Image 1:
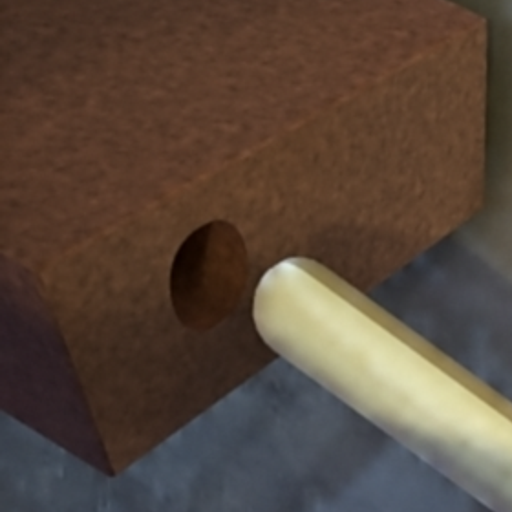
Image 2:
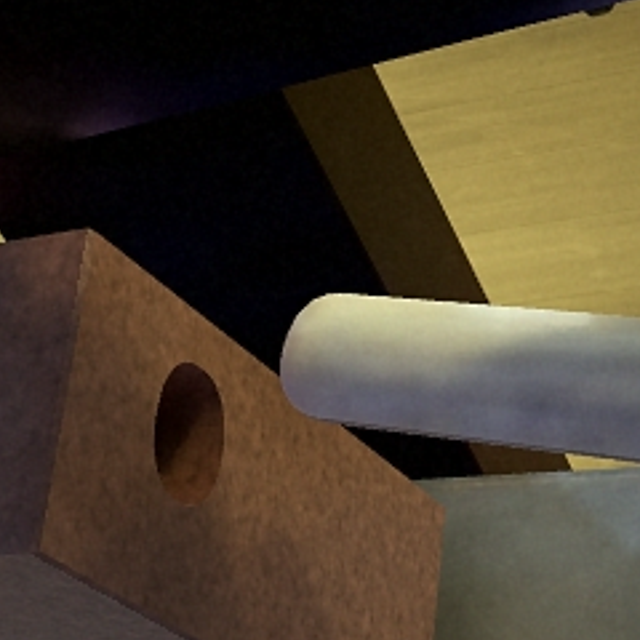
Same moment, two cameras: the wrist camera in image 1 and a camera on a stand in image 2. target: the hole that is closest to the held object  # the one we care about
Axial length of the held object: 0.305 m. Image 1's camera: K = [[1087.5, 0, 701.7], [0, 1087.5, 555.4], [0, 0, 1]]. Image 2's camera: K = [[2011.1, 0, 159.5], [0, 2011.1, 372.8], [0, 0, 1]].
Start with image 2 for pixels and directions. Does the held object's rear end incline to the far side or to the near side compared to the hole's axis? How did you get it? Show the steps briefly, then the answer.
If it were straight, the held object would be seen about 60° from end-on
It's seen about 57° from end-on
Its rear end leans 60 - 57 = 3° to the near side, so its leading end points to the far side
Answer: Near side
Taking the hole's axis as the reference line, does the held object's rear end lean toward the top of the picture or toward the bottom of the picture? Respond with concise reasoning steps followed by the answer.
Leading end at (294, 353)
20 mm back along its center line: (502, 375)
If it were straight, that would be at (508, 329)
The difference has a component of 45.4 px toward the bottom of the picture
At about 12.38 px/mm, that's 45.4 / 12.38 = 3.7 mm
Its rear end leans asin(3.7 / 20) = 11° that way, so its leading end points toward the top of the picture
Answer: Down
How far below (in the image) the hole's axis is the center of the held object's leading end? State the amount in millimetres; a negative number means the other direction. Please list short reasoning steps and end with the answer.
Leading end at (294, 353), hole at (190, 434)
Gap along the axis ≈ 11.1 mm
Pushed straight in, it lands at (187, 366)
Its miss has a component of 68.1 px toward the top of the picture
Scale that way ≈ 11.19 px/mm
Offset = 68.1 / 11.19 = 6.1 mm
Answer: -6.1
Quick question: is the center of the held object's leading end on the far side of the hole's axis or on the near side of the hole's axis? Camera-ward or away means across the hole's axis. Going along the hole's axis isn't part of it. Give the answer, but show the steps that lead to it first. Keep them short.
Image 2: leading end at (294, 353), hole at (190, 434)
Image 1: leading end at (268, 287), hole at (210, 277)
Let g be the gap along the axis, d the offset away from image 2's camera, and s the offset downward in image 2
s ≈ -6.1 mm
In image 2 it looks 9.7 mm out along the axis: 0.84 g + 0.54 d + 0.01 s = 9.7
In image 1 it looks -2.0 mm across the axis (down is positive): -0.98 d + 0.21 s = -2.0
Solving: g = 11.1 mm, d = 0.7 mm
Answer: Far side
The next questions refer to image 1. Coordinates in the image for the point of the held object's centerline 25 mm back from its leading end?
(465, 426)
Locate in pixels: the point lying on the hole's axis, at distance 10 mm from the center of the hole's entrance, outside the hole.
(281, 317)
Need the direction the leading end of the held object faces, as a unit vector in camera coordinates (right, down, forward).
[-0.82, -0.58, 0.02]
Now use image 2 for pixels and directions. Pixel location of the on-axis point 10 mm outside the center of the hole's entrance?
(287, 425)
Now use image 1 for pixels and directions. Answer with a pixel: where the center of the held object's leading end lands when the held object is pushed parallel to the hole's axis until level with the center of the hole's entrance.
(186, 241)
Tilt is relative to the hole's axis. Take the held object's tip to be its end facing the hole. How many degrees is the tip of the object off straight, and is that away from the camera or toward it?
10°, toward the camera
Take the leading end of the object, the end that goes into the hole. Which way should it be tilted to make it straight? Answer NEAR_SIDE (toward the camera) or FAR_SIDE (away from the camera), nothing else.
FAR_SIDE
